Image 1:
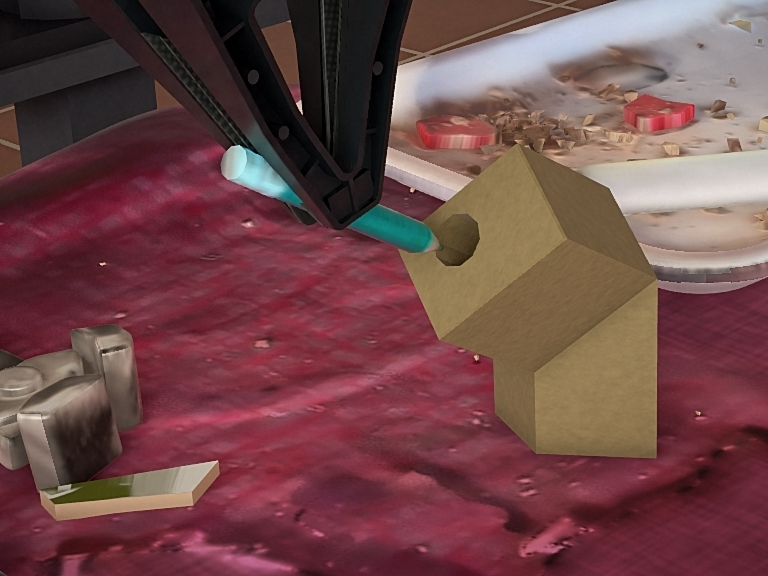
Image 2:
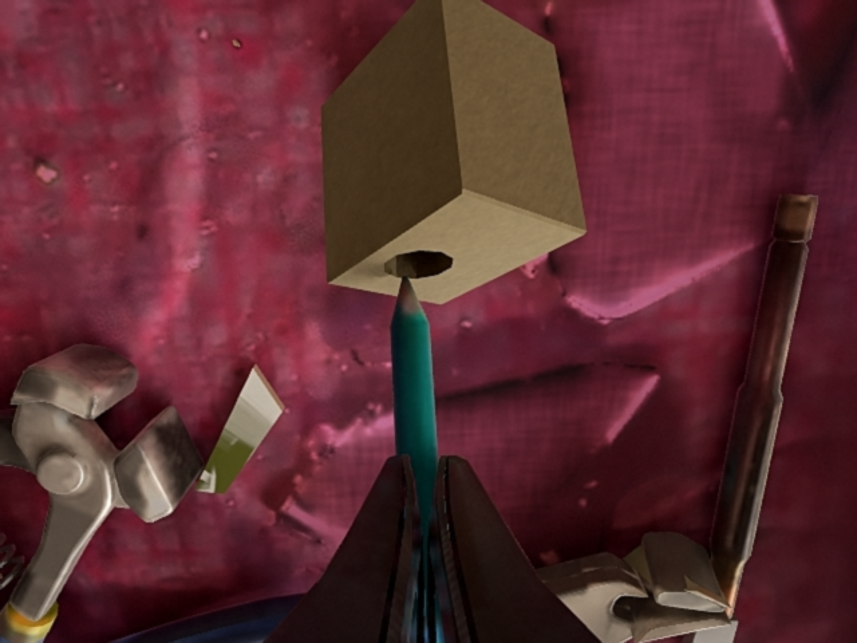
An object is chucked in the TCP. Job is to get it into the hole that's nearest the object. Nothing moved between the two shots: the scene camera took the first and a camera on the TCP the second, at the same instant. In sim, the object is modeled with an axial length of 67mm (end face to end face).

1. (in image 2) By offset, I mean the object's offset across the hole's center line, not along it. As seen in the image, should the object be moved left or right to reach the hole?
Right
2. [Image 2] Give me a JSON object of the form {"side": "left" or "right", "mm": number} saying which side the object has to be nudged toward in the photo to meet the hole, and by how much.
{"side": "right", "mm": 2.4}
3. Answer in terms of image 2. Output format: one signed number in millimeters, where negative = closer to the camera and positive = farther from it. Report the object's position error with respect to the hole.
2.9
